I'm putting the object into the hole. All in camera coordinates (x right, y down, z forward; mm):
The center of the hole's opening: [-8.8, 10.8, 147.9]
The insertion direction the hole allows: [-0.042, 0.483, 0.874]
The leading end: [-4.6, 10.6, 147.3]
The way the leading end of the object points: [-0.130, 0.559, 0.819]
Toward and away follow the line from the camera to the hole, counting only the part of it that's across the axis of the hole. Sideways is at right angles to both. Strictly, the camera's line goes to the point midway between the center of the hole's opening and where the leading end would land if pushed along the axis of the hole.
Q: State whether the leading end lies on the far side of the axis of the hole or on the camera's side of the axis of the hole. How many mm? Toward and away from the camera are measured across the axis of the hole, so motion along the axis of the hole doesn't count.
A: 0.1 mm to the camera's side
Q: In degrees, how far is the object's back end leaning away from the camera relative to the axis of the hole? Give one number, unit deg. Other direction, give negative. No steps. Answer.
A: 5
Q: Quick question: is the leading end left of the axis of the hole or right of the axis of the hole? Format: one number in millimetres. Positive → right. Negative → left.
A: 4.2
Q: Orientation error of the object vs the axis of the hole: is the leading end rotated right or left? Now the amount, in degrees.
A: 5° left
